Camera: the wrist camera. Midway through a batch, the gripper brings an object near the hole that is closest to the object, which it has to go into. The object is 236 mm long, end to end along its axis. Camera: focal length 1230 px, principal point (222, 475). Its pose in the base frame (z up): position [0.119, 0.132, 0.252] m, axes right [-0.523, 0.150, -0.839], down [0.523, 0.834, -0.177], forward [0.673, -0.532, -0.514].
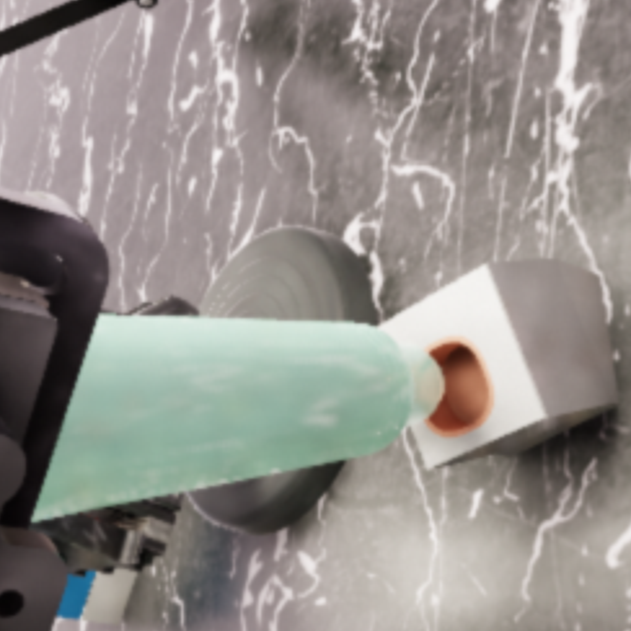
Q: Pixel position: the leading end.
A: (417, 384)

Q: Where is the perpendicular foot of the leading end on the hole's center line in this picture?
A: (444, 388)

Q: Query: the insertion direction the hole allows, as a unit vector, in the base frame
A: [0.00, -0.38, -0.92]

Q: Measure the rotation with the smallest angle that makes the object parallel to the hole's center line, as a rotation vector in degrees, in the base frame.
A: [4, 12, -5]

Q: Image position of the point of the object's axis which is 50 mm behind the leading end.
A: (326, 392)

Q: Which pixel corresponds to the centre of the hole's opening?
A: (451, 387)

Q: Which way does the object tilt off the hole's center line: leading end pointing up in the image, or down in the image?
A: down

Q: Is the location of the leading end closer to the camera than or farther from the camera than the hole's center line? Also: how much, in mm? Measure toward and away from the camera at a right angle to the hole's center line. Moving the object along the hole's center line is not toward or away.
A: farther, 8.6 mm

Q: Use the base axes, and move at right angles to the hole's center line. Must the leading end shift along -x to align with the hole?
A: yes

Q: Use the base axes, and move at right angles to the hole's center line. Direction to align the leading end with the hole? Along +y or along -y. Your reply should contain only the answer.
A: +y

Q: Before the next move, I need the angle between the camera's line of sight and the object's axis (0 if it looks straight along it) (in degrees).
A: 24.5 degrees

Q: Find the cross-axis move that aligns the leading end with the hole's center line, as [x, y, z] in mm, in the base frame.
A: [-6.7, 5.4, -2.2]

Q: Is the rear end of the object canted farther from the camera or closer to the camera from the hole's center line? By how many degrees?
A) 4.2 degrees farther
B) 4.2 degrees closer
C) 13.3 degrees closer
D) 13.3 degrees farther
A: C

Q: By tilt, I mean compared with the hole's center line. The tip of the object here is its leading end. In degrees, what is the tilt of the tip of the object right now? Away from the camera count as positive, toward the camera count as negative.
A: +13.3°

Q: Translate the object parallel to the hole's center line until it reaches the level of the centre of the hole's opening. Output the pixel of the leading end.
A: (423, 383)
